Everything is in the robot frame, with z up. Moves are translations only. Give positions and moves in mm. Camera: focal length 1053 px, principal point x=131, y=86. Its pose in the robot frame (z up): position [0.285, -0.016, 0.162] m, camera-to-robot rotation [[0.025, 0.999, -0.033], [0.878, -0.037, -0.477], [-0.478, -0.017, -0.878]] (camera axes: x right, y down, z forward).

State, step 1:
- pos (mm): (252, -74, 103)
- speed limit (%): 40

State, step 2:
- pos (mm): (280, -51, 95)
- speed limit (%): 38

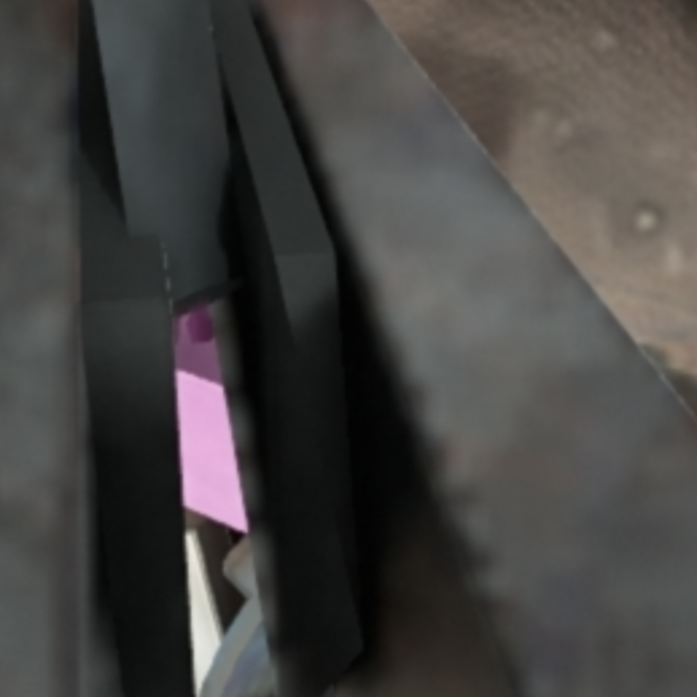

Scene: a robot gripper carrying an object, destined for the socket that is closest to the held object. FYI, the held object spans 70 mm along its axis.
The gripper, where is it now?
(280, -51, 95)

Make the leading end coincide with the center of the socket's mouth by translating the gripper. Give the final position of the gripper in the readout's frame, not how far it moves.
(279, -49, 91)

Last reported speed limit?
38%

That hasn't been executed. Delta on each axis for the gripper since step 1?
(28, 23, -8)
